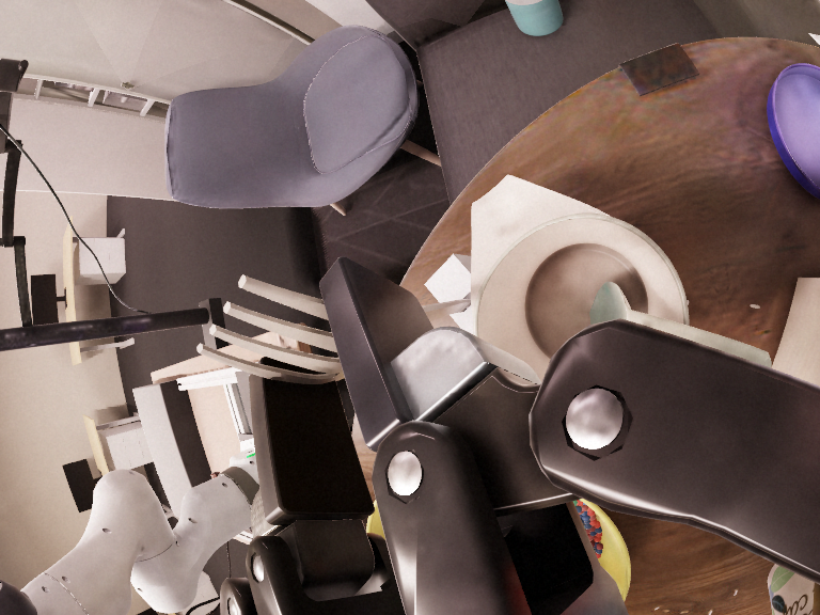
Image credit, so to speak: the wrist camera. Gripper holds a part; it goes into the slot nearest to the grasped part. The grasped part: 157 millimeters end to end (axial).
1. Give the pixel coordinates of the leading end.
(465, 305)

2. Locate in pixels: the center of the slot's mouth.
(466, 302)

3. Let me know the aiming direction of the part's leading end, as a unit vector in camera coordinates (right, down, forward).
[0.37, -0.07, 0.93]

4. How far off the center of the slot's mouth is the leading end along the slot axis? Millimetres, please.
3.1 mm

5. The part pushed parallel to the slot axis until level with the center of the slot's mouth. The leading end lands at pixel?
(466, 305)

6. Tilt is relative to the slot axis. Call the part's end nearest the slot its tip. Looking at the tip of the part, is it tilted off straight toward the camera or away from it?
Away

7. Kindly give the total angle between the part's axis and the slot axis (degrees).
8
